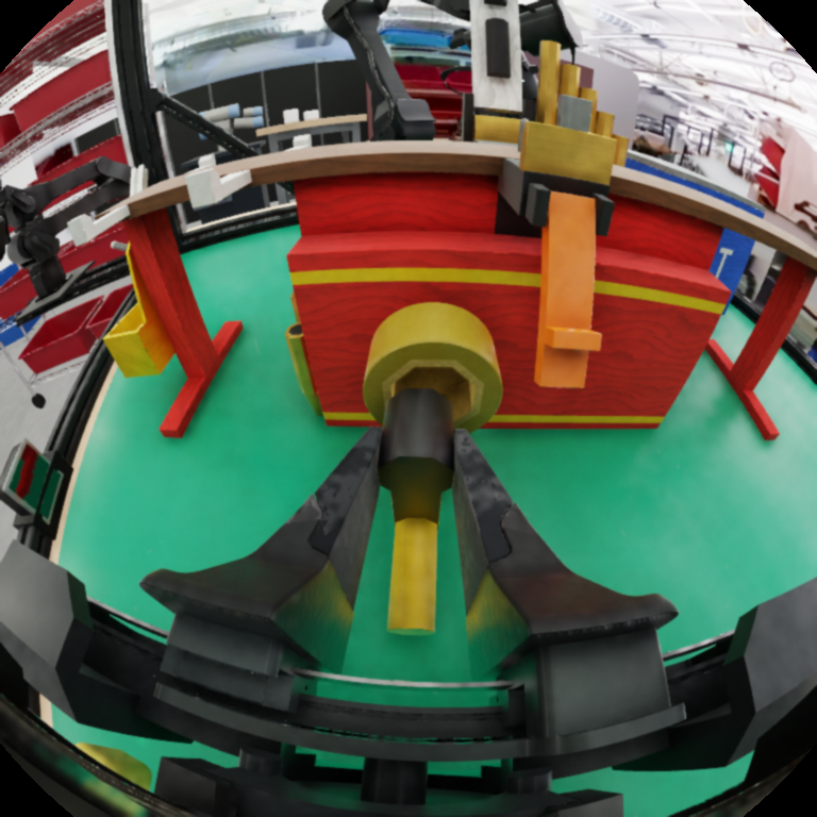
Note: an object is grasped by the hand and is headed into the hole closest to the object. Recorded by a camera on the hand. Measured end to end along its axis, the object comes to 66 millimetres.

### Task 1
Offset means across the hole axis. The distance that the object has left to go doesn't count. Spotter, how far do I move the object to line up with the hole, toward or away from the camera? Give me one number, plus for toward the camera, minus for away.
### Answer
+4 mm
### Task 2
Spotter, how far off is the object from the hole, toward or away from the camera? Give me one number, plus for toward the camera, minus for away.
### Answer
-4 mm
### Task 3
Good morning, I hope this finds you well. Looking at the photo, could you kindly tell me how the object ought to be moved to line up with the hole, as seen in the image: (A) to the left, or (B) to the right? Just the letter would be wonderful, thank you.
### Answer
B
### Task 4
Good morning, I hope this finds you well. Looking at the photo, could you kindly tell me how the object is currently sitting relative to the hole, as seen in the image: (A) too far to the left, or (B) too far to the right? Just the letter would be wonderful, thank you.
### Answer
A
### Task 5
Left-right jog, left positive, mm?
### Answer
-5 mm
